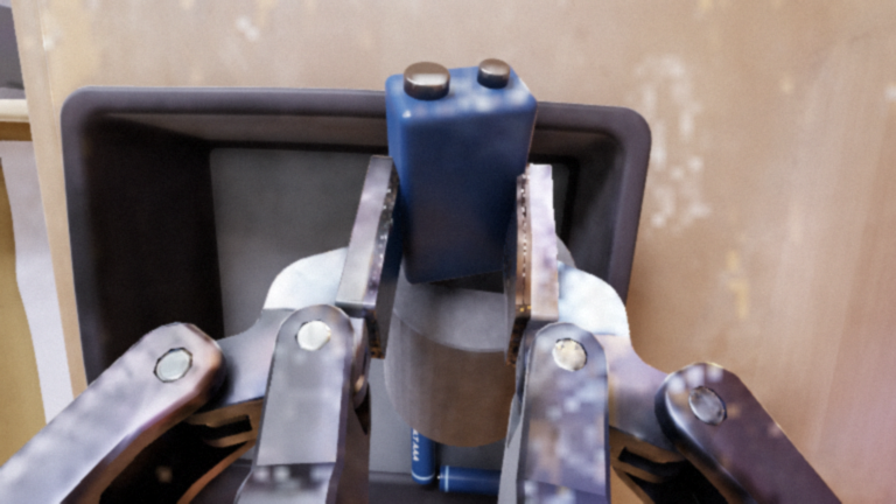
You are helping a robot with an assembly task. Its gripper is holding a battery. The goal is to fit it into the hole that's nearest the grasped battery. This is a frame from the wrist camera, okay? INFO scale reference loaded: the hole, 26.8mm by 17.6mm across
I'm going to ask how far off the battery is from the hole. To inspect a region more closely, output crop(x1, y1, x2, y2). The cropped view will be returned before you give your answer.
crop(220, 0, 640, 420)
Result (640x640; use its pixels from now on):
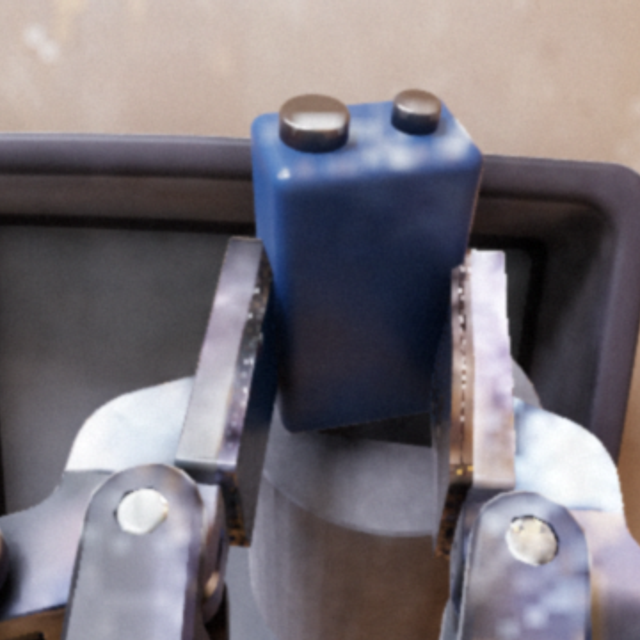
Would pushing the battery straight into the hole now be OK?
No. Turn the battery 20° clockwise, as seen from its back end. Shift the battery 8 mm to the right and 3 mm further from the camera. Then guide it straight in.
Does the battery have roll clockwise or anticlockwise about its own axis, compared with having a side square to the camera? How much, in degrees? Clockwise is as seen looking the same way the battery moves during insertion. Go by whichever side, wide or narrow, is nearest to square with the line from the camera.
17° anticlockwise
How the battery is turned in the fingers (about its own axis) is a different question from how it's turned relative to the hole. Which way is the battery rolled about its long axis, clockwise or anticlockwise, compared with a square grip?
anticlockwise
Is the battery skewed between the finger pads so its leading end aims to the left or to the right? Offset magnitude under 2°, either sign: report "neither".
neither
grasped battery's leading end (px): [347, 391]
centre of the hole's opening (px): [392, 403]
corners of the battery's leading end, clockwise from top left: [264, 367], [404, 347], [434, 416], [282, 441]
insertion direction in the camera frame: [-0.06, 0.69, 0.72]
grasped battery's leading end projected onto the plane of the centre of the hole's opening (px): [346, 410]
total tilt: 1°
